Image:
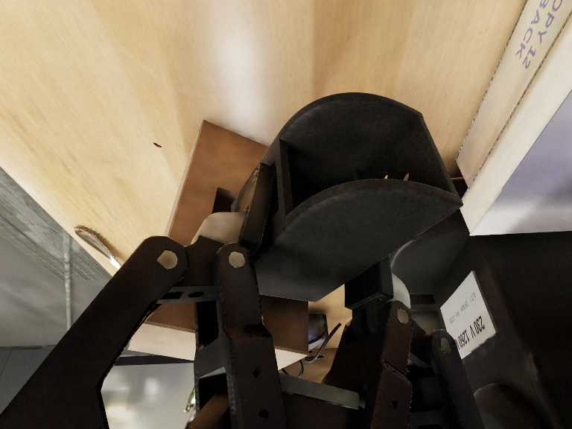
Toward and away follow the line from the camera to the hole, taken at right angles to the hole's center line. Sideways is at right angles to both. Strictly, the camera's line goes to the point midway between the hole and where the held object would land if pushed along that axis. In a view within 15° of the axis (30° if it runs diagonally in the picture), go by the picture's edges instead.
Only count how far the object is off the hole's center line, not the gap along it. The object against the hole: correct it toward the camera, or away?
away
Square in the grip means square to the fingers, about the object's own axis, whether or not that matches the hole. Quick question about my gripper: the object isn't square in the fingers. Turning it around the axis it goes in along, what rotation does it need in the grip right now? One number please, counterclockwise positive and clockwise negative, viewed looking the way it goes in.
-9°
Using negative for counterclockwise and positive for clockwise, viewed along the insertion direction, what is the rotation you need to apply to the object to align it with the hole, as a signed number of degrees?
+6°
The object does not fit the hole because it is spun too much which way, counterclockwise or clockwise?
counterclockwise
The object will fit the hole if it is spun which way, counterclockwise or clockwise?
clockwise
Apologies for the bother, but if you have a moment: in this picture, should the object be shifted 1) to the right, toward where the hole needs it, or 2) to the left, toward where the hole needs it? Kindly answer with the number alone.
2
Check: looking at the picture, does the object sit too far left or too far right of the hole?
Too far right
